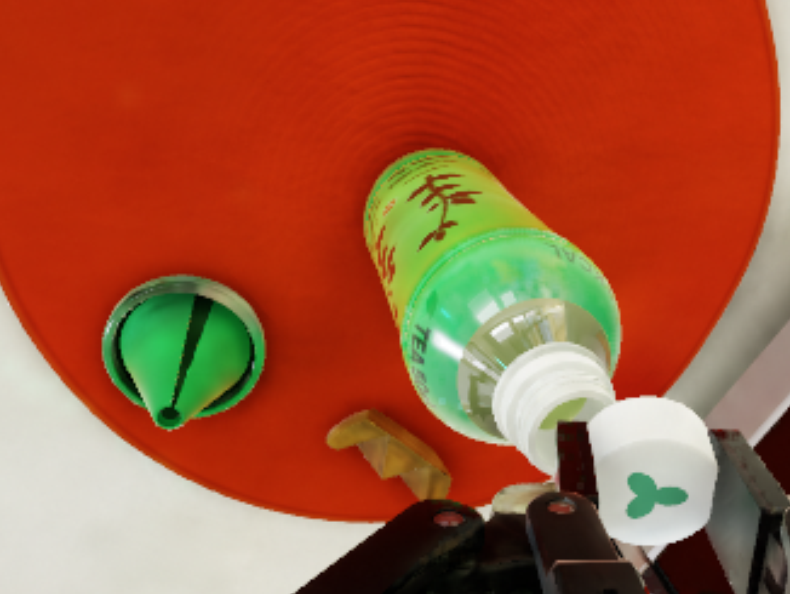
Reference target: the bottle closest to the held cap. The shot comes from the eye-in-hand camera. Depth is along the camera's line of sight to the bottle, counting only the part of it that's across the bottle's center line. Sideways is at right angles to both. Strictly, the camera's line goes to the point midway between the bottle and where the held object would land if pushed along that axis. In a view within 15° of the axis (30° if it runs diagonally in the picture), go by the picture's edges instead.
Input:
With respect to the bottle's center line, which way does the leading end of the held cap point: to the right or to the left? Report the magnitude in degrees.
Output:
17° right

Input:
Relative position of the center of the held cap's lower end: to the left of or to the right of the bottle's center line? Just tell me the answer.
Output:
Right

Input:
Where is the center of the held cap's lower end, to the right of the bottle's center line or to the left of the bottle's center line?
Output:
Right

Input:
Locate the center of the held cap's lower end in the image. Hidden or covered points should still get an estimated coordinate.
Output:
(643, 449)

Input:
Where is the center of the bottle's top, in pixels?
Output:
(576, 435)

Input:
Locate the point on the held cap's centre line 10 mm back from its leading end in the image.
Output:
(648, 477)

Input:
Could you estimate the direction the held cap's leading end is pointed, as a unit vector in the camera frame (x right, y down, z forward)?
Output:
[0.04, -0.50, 0.87]

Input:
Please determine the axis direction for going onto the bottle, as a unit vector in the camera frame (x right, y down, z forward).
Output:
[-0.26, -0.42, 0.87]

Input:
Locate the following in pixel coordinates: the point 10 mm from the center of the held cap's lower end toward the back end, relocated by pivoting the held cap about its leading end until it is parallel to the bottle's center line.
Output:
(662, 473)

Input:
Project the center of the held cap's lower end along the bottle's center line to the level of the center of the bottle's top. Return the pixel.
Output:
(620, 420)
